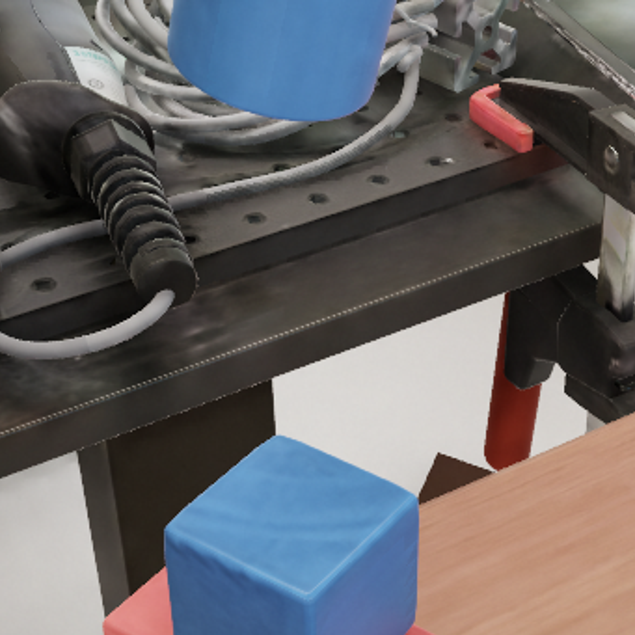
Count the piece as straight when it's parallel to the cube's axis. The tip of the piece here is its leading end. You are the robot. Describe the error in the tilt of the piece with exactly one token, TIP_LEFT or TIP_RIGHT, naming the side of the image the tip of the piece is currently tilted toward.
TIP_LEFT
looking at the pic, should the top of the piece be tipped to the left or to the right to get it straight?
left
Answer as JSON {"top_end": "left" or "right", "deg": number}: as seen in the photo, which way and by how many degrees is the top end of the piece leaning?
{"top_end": "right", "deg": 12}
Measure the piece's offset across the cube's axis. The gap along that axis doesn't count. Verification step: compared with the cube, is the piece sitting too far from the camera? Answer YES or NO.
YES
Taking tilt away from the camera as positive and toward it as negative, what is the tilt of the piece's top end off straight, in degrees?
-3°
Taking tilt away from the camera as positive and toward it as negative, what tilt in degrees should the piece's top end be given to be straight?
+3°
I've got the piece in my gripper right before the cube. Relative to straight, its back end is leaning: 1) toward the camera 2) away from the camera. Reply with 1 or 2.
1
